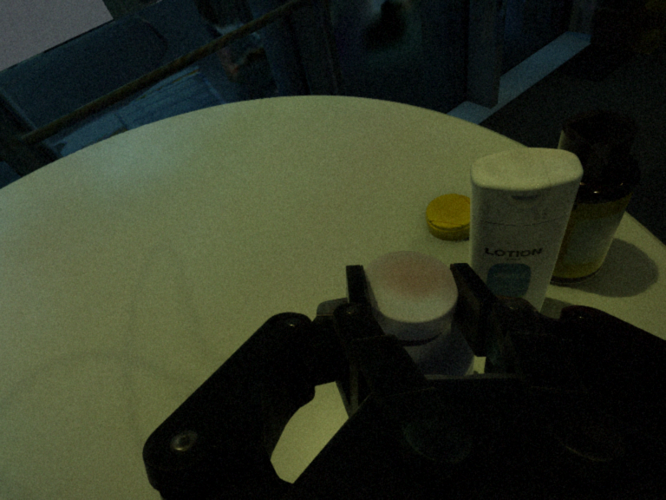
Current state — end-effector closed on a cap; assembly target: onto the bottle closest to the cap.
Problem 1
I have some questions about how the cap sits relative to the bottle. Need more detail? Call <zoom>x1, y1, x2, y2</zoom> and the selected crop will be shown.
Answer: <zoom>340, 250, 480, 390</zoom>
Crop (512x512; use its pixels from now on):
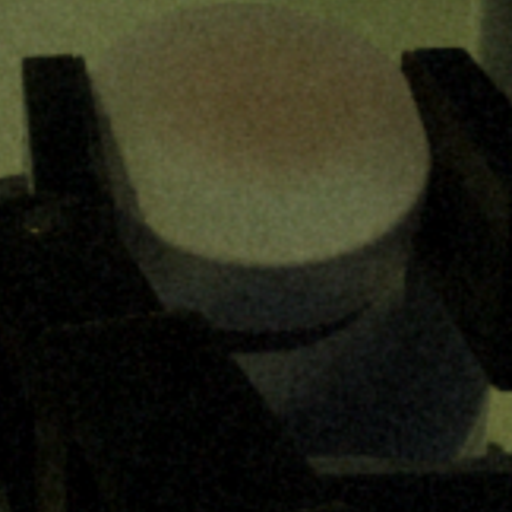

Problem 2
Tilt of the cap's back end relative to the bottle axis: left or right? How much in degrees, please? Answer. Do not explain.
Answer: right, 11°

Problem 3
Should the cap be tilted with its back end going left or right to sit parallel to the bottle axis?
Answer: left

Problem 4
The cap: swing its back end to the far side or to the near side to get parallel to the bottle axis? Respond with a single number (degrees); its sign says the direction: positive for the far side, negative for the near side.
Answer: -6

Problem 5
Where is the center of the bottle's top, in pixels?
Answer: [252, 221]

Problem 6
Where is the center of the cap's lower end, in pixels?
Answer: [243, 190]

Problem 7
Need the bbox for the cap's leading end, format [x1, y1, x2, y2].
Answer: [74, 69, 418, 334]

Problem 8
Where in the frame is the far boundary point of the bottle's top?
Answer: [232, 106]

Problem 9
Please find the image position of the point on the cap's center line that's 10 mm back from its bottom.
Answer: [251, 132]

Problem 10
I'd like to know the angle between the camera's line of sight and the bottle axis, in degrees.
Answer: 32°

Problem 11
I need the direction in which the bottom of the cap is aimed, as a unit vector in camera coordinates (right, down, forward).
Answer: [0.04, 0.74, 0.68]

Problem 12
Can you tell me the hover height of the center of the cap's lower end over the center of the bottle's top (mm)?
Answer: 6.8 mm

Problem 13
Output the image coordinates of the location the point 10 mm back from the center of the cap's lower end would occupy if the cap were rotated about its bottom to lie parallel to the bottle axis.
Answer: [234, 141]

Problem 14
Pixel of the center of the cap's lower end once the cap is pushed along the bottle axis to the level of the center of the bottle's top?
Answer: [248, 221]
